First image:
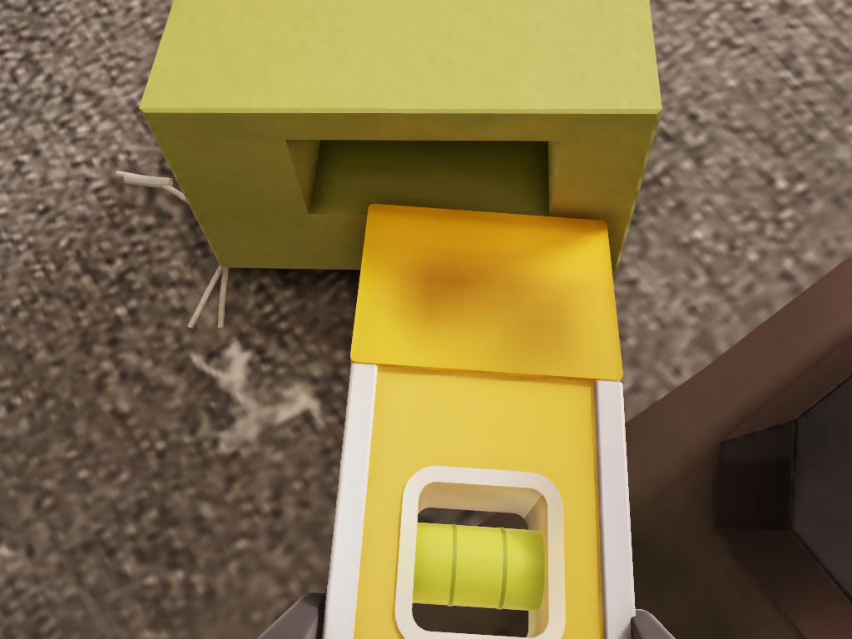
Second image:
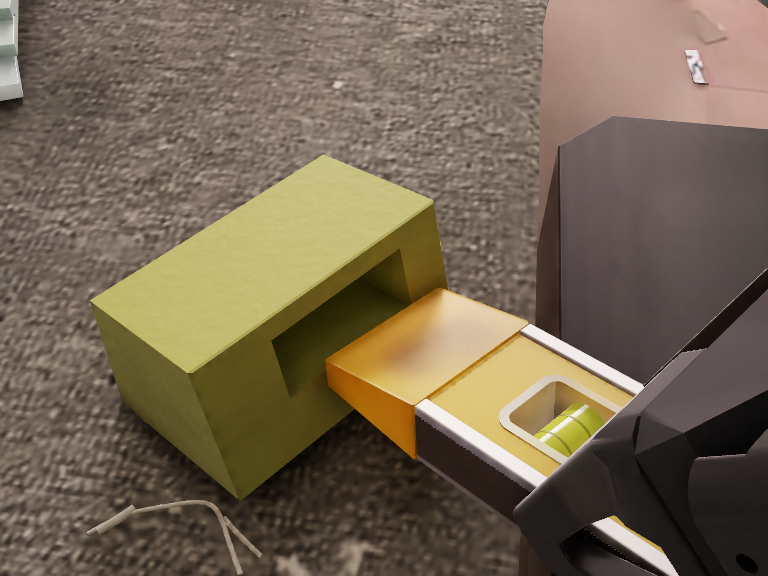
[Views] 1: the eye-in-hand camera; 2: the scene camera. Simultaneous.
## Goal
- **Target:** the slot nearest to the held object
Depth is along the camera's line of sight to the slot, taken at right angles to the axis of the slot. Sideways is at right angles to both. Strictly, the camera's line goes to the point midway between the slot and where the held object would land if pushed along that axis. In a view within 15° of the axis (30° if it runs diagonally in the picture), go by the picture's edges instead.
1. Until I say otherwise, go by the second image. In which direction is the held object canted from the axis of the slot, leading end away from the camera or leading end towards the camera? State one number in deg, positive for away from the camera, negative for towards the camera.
-3

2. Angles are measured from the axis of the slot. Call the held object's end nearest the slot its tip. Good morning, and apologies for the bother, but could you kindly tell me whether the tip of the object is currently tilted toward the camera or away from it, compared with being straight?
Toward

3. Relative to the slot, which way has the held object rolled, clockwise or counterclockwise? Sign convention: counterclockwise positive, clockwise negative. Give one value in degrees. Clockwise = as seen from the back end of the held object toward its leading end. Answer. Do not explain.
-6

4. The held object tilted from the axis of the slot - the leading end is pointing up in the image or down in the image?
Up

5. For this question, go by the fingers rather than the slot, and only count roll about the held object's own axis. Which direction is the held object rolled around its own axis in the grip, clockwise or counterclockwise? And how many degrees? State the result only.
Clockwise, 5°

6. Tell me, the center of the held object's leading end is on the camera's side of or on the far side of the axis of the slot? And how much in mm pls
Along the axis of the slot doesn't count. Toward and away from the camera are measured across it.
Far side, 14.2 mm

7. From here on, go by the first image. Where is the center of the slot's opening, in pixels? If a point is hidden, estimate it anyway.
[424, 180]

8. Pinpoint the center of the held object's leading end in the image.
[485, 224]

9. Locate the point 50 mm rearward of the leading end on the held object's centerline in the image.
[476, 525]

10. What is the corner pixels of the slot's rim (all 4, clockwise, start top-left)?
[285, 139], [559, 141], [549, 216], [308, 213]

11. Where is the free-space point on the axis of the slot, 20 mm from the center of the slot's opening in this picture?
[415, 288]

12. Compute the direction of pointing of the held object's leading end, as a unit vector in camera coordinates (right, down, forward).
[0.06, -0.90, 0.44]

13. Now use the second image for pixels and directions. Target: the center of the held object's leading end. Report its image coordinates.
[384, 333]

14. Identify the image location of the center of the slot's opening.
[345, 321]

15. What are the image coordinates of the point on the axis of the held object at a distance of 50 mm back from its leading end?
[542, 432]

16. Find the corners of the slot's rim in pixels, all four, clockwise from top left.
[271, 340], [399, 248], [411, 305], [290, 398]

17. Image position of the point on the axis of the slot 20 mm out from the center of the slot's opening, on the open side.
[404, 355]

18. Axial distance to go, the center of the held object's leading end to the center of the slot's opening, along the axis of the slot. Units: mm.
0.6 mm

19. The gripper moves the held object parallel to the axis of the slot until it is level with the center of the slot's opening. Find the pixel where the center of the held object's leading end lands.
[382, 333]

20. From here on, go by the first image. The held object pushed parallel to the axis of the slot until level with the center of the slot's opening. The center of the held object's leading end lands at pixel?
[485, 221]

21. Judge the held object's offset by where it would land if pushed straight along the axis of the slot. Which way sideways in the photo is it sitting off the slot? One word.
right

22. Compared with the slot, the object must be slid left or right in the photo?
Left
